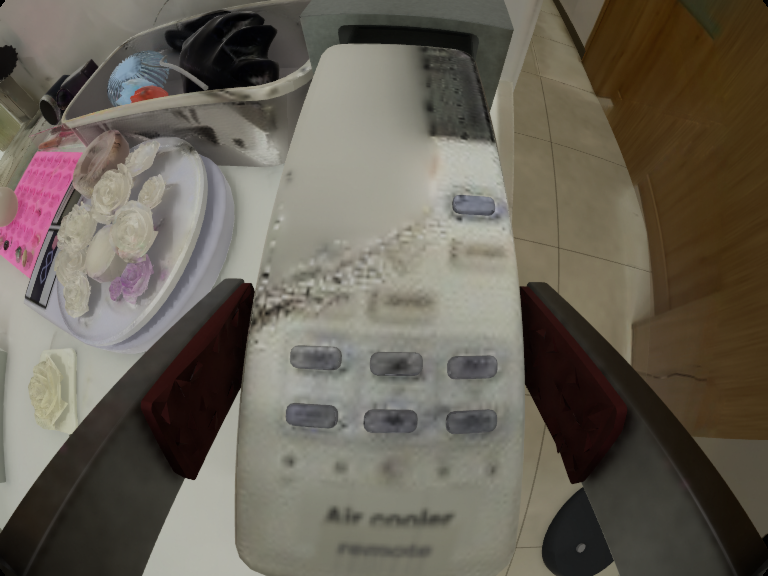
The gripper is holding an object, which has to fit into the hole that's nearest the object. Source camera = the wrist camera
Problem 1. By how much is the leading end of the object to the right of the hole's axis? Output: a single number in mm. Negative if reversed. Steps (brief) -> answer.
Leading end at [398, 60], hole at [407, 45]
Gap along the axis ≈ 15.3 mm
Pushed straight in, it lands at [402, 41]
Its miss has a component of 5.6 px left
Scale that way ≈ 2.51 px/mm
Offset = 5.6 / 2.51 = 2.2 mm
Answer: -2.2
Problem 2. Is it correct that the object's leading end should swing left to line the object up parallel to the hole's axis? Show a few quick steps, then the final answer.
Leading end at [398, 60]
50 mm back along its center line: [395, 154]
If it were straight, that would be at [378, 157]
The difference has a component of 15.3 px right
At about 3.64 px/mm, that's 15.3 / 3.64 = 4.2 mm
Its tail end leans asin(4.2 / 50) = 5° that way, so its leading end points left
Answer: No
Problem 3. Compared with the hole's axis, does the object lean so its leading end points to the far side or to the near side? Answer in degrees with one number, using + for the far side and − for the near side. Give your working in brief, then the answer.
Leading end at [398, 60]
50 mm back along its center line: [395, 154]
If it were straight, that would be at [378, 157]
The difference has a component of 5.1 px to the near side
At about 2.25 px/mm, that's 5.1 / 2.25 = 2.3 mm
Its tail end leans asin(2.3 / 50) = 3° that way, so its leading end points to the far side
Answer: 3
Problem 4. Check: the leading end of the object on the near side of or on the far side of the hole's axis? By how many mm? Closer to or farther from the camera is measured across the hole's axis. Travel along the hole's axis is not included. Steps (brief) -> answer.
Leading end at [398, 60], hole at [407, 45]
Gap along the axis ≈ 15.3 mm
Pushed straight in, it lands at [402, 41]
Its miss has a component of 2.9 px to the near side
Scale that way ≈ 1.96 px/mm
Offset = 2.9 / 1.96 = 1.5 mm
Answer: 1.5 mm to the near side
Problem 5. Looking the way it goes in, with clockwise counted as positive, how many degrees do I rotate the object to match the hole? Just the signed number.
-2
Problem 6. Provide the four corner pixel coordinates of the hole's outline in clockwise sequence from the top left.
[336, 25], [480, 35], [473, 70], [342, 60]
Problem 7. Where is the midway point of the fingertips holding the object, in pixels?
[385, 318]
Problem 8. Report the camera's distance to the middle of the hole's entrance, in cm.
14.4 cm
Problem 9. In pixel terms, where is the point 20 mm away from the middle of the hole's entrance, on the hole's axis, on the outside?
[402, 71]
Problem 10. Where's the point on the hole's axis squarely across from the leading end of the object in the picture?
[403, 64]
